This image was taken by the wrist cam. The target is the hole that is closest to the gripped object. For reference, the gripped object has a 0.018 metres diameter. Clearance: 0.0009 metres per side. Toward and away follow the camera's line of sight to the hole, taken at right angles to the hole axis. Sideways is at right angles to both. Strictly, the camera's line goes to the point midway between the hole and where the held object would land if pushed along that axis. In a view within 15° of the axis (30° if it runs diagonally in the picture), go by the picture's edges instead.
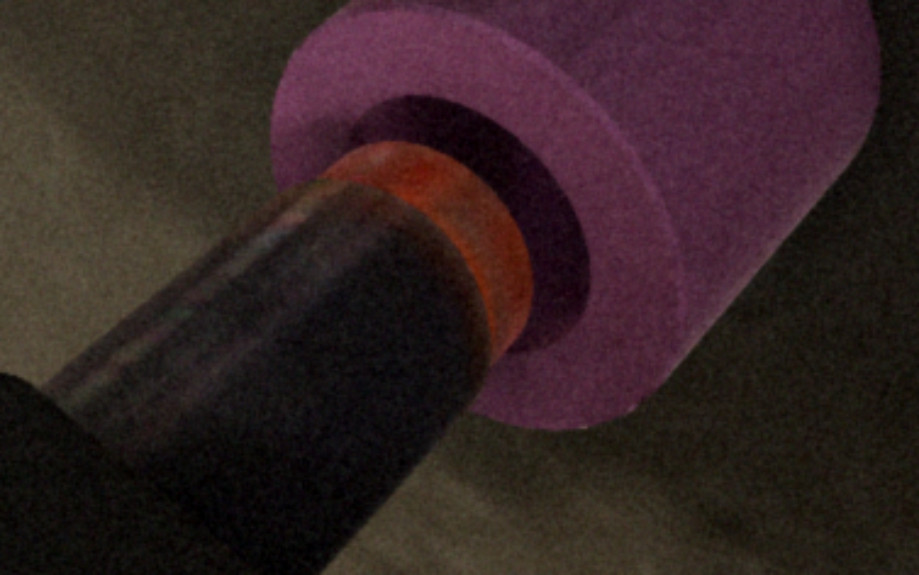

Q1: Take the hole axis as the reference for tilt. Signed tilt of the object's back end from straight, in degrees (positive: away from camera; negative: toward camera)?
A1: -9°
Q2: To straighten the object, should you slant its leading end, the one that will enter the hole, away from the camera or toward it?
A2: toward
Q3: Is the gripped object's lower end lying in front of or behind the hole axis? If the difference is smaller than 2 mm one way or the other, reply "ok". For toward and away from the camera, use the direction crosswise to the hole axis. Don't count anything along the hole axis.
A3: ok
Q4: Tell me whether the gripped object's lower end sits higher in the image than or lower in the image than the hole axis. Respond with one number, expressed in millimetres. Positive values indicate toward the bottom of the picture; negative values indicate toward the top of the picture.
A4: -0.4
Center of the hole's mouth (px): (461, 225)
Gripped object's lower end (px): (423, 252)
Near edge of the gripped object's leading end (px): (494, 184)
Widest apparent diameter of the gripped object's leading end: 251 px
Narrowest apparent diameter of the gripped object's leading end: 187 px
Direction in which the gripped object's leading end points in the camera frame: [0.54, -0.32, 0.78]
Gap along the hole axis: 3.7 mm
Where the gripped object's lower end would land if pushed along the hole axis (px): (453, 223)
